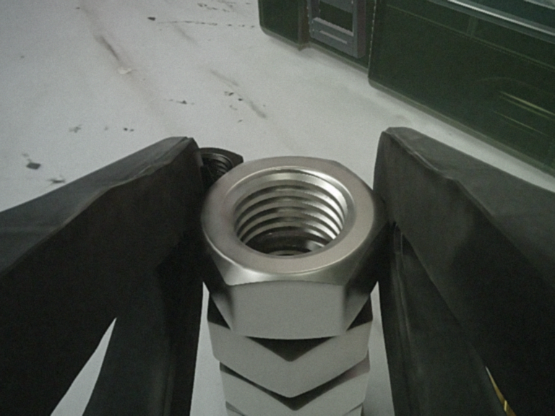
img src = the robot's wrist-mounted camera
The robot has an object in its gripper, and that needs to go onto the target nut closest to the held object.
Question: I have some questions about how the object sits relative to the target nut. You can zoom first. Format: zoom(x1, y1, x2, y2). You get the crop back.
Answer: zoom(120, 76, 460, 416)
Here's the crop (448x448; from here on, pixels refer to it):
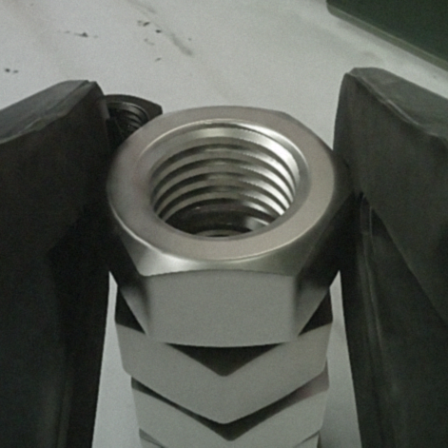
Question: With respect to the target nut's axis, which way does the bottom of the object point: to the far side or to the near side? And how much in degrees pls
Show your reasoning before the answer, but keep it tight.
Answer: If it were straight, the object would be seen about 41° from end-on
It's seen about 41° from end-on
Its top leans 41 - 41 = 0°
Answer: 0°
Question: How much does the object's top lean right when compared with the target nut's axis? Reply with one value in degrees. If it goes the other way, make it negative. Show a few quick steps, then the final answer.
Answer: Bottom at (224, 257)
10 mm back along its center line: (221, 189)
If it were straight, that would be at (223, 189)
The difference has a component of 2.1 px left
At about 10.15 px/mm, that's 2.1 / 10.15 = 0.2 mm
Its top leans asin(0.2 / 10) = 1° that way, so its bottom points right
Answer: -1
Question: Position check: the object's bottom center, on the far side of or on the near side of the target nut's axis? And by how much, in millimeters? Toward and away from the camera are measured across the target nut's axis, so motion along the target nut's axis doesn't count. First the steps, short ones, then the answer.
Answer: Bottom at (224, 257), target nut at (221, 262)
Gap along the axis ≈ 2.7 mm
Pushed straight on, it lands at (224, 273)
Its miss has a component of 11.0 px to the near side
Scale that way ≈ 6.9 px/mm
Offset = 11.0 / 6.9 = 1.6 mm
Answer: 1.6 mm to the near side
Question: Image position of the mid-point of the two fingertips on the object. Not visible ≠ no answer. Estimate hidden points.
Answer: (221, 141)
